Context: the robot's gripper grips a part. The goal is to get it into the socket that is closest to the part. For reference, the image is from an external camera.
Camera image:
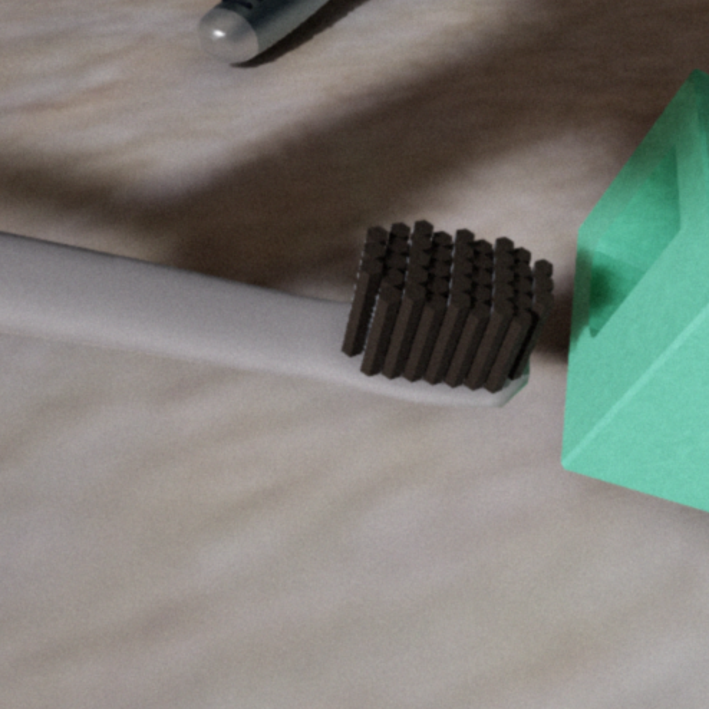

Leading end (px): (543, 334)
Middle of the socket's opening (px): (631, 242)
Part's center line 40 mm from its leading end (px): (142, 267)
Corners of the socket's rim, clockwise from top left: (675, 139), (681, 232), (587, 346), (592, 249)
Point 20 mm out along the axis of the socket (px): (477, 175)
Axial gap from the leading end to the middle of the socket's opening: 6.6 mm
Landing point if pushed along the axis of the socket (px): (594, 352)
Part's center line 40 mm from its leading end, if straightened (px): (162, 194)
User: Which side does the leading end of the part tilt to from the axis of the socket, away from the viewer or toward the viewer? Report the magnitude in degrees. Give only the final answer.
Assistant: Toward, 3°
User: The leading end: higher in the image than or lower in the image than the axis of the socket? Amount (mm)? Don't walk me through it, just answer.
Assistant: Lower, 13.9 mm
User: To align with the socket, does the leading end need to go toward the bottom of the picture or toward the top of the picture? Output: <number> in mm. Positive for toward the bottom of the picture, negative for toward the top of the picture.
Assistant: -13.9
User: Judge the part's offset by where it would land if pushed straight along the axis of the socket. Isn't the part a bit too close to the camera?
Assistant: Yes
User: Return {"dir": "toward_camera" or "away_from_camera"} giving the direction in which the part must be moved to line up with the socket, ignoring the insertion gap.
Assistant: {"dir": "away_from_camera"}
